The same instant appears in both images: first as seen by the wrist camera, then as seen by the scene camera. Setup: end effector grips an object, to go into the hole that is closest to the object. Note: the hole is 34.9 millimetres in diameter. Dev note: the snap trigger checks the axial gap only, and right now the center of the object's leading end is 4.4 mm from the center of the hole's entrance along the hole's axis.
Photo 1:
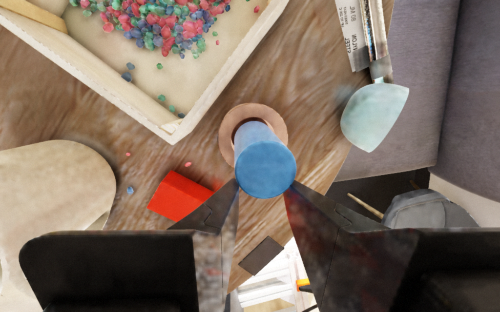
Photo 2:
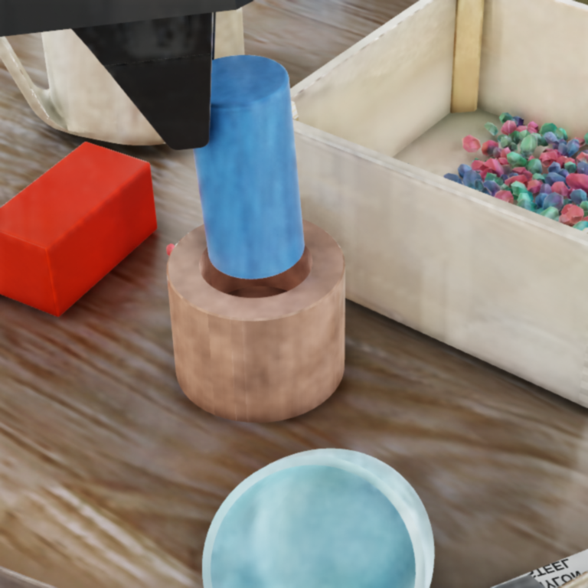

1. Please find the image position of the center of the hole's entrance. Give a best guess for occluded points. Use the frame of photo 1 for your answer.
(253, 139)
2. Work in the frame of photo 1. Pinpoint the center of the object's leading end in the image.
(253, 140)
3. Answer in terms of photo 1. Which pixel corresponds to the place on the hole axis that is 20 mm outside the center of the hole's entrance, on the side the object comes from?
(256, 145)
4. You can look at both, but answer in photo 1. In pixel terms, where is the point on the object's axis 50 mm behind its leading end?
(263, 163)
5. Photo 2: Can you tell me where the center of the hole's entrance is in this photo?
(255, 262)
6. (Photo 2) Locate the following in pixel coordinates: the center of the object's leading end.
(256, 250)
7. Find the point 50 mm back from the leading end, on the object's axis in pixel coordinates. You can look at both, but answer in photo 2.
(240, 109)
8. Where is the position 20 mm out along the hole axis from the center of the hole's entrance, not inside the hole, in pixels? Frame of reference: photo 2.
(253, 209)
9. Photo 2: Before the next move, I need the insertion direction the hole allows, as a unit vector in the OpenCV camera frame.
[0.02, 0.78, 0.62]
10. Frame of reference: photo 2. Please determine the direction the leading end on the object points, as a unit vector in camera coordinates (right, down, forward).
[0.07, 0.79, 0.61]
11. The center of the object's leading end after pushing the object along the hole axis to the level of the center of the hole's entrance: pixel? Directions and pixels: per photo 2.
(257, 262)
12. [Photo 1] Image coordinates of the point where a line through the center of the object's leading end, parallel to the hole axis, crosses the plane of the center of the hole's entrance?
(253, 139)
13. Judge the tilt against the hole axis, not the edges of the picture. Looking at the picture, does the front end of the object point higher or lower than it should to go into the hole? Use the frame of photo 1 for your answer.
higher
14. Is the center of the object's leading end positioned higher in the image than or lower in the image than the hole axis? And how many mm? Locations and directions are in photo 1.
Higher, 0.4 mm
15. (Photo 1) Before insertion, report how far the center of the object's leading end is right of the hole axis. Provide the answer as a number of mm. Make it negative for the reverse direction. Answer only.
-0.2
